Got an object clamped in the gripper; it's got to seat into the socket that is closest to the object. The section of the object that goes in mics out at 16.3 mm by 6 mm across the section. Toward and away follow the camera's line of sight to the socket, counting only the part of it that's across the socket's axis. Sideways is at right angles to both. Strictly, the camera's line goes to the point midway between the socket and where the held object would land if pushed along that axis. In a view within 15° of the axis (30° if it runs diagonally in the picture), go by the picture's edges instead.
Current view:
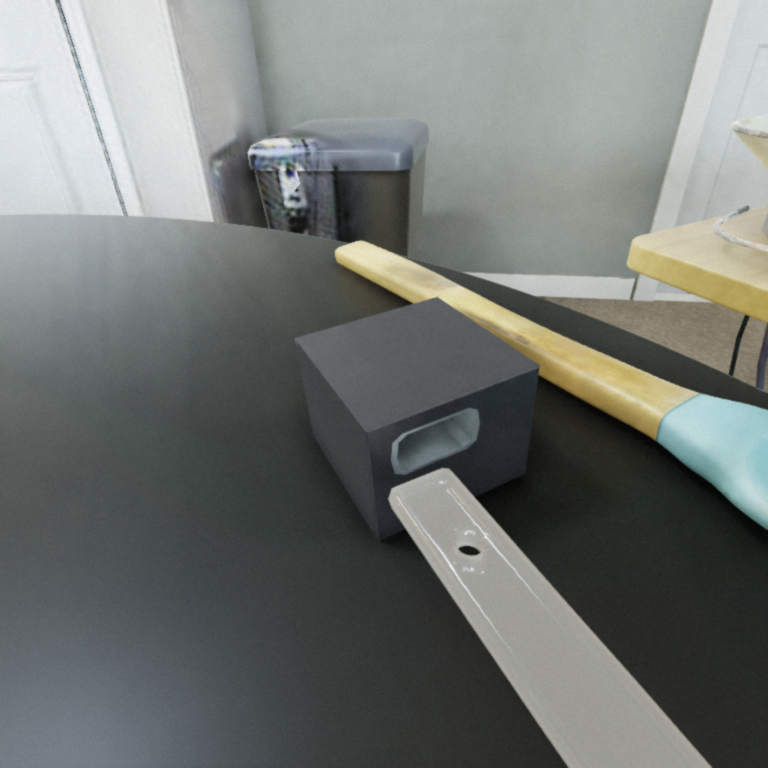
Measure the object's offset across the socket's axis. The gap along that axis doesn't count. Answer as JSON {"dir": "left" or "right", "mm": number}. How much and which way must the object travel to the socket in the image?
{"dir": "right", "mm": 10}

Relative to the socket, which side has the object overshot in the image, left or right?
Left

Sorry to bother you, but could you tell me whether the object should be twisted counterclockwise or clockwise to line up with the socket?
Counterclockwise

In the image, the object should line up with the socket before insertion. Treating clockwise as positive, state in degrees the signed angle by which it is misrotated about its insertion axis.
+3°
